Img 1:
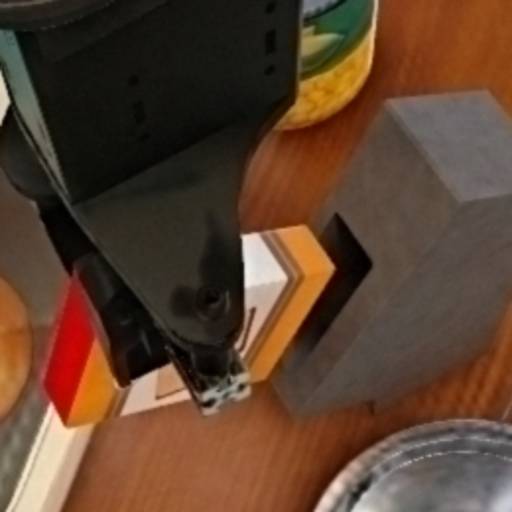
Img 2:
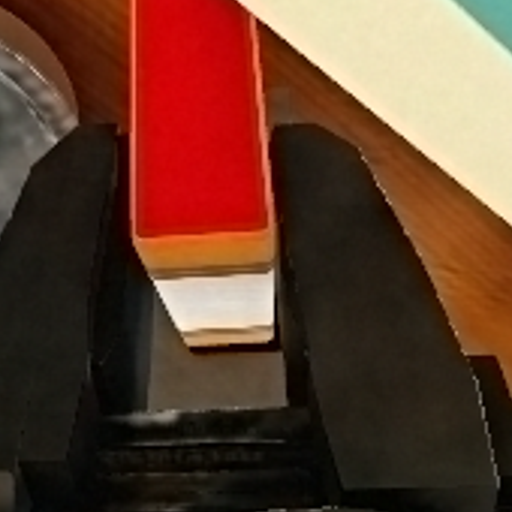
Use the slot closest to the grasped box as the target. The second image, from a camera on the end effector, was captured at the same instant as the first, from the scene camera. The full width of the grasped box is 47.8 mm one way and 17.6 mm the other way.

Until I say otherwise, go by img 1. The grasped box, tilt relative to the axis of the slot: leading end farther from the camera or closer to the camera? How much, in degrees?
Closer, 1°
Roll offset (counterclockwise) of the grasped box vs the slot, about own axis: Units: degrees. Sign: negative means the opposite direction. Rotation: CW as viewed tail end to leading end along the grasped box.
+1
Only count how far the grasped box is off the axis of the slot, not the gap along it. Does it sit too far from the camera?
No.
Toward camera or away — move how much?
2.5 mm away from the camera.
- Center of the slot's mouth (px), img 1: [312, 300]
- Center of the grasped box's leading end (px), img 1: [286, 306]
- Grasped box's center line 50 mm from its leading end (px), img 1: [142, 337]
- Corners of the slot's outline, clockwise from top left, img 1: [336, 210], [374, 264], [292, 378], [262, 330]
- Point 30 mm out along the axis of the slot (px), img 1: [233, 317]
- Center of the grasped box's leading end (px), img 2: [222, 225]
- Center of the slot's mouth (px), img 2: [232, 232]
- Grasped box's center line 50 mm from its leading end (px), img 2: [206, 132]
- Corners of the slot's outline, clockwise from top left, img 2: [185, 131], [270, 126], [287, 350], [188, 354]
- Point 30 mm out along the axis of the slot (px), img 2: [225, 189]
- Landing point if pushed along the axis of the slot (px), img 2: [225, 241]
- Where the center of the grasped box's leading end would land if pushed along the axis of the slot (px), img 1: [318, 300]
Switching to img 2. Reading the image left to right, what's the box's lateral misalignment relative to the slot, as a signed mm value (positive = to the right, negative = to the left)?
-1.8 mm
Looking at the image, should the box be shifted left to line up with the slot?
No
